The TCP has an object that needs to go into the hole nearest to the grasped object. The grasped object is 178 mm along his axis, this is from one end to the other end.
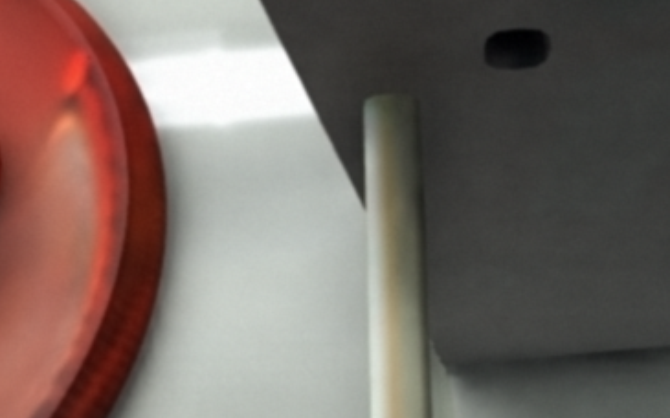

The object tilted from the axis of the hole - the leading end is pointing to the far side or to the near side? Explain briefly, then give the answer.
Leading end at (392, 108)
20 mm back along its center line: (400, 363)
If it were straight, that would be at (398, 356)
The difference has a component of 7.1 px to the far side
At about 5.0 px/mm, that's 7.1 / 5.0 = 1.4 mm
Its tail end leans asin(1.4 / 20) = 4° that way, so its leading end points to the near side
Answer: Near side
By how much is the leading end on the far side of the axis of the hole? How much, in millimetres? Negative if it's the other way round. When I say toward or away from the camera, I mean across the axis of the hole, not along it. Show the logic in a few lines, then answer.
Leading end at (392, 108), hole at (516, 49)
Gap along the axis ≈ 2.7 mm
Pushed straight in, it lands at (392, 78)
Its miss has a component of 22.0 px to the far side
Scale that way ≈ 7.78 px/mm
Offset = 22.0 / 7.78 = 2.8 mm
Answer: 2.8
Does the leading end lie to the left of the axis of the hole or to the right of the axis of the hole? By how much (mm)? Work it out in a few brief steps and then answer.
Leading end at (392, 108), hole at (516, 49)
Gap along the axis ≈ 2.7 mm
Pushed straight in, it lands at (392, 78)
Its miss has a component of 126.1 px left
Scale that way ≈ 13.22 px/mm
Offset = 126.1 / 13.22 = 9.5 mm
Answer: Left, 9.5 mm
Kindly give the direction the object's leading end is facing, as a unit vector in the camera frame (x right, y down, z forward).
[-0.04, -0.94, 0.35]
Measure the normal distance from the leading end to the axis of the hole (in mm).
9.9 mm
